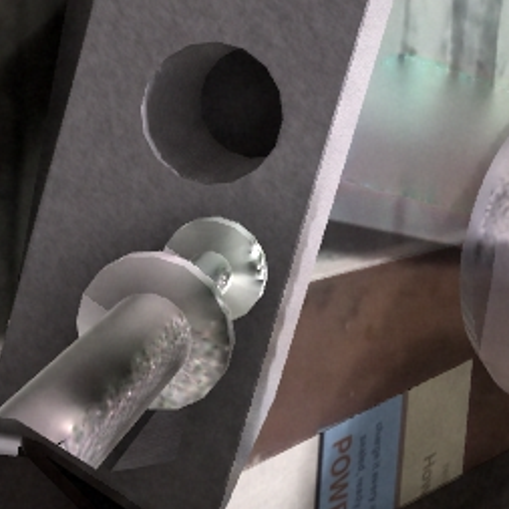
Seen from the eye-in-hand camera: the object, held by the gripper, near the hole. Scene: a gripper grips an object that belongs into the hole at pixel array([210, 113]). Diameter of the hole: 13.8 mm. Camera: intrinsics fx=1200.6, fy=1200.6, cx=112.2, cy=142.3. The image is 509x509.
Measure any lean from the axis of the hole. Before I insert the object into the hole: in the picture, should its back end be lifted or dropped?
Lifted
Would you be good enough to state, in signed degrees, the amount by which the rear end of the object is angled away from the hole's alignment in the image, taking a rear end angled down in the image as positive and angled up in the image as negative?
+7°
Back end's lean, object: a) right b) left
b
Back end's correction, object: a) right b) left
a
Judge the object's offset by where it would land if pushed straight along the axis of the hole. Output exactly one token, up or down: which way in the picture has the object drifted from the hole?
down
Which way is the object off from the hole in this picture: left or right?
right
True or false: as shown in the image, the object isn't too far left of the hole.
True
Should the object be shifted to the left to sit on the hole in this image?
Yes
